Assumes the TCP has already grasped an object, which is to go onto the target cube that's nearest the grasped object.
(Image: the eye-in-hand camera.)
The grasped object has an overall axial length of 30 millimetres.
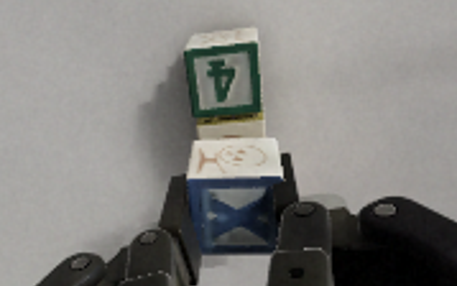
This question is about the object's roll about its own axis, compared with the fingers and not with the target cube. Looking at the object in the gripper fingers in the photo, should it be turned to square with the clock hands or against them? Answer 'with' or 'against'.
against

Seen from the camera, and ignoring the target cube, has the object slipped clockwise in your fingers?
Yes

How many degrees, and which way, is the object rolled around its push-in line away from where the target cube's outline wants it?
4.2° clockwise.

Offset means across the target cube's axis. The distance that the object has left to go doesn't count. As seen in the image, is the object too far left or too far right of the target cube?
Too far right
